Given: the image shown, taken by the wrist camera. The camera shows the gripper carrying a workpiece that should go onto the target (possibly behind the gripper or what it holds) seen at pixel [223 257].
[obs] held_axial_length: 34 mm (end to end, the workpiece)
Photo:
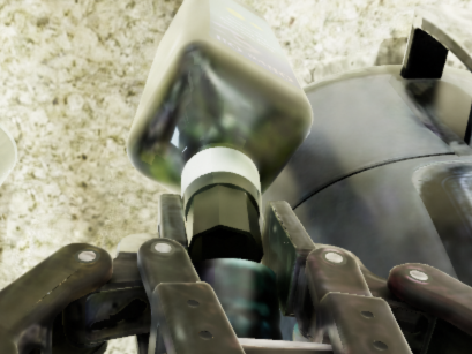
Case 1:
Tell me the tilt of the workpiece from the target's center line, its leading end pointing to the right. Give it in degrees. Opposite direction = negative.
0

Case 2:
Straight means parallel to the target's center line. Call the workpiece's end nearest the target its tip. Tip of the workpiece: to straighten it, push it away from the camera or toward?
Away

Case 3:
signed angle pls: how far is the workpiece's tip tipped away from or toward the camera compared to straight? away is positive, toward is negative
-27°

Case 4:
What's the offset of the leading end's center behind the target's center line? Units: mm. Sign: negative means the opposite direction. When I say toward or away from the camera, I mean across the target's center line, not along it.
0.4
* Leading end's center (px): [225, 279]
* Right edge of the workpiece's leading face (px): [276, 279]
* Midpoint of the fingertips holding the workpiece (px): [220, 221]
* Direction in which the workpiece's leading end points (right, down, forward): [0.05, -0.82, 0.57]
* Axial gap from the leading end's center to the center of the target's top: 10.6 mm
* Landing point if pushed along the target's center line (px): [224, 257]
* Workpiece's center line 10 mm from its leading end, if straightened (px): [226, 302]
